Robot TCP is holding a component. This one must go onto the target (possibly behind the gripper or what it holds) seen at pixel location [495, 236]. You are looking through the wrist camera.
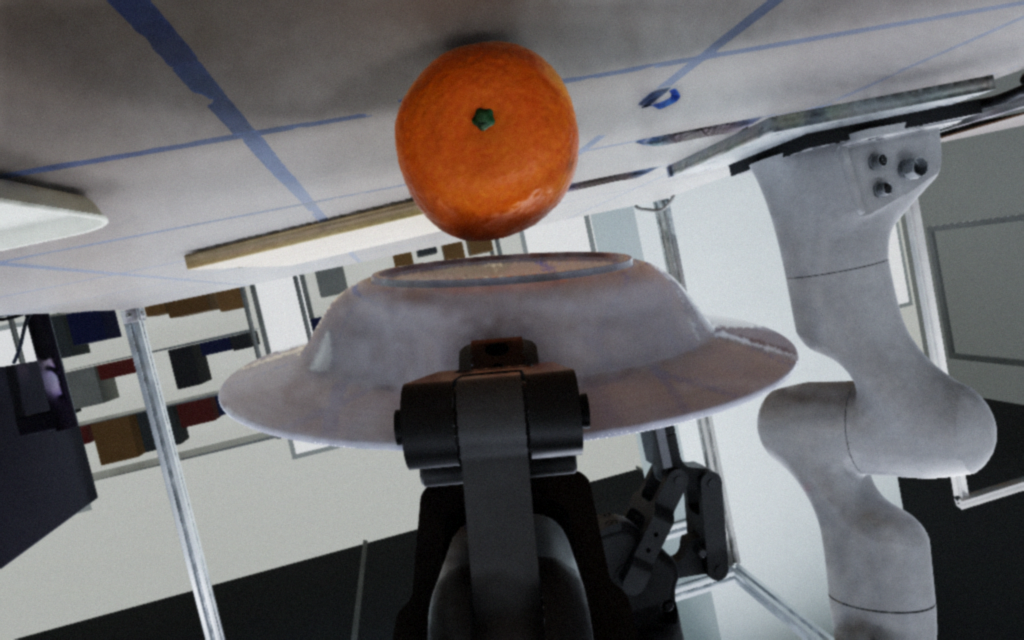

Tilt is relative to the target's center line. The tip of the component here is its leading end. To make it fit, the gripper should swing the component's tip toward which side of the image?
Left
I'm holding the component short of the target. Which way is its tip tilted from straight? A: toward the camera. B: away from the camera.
A
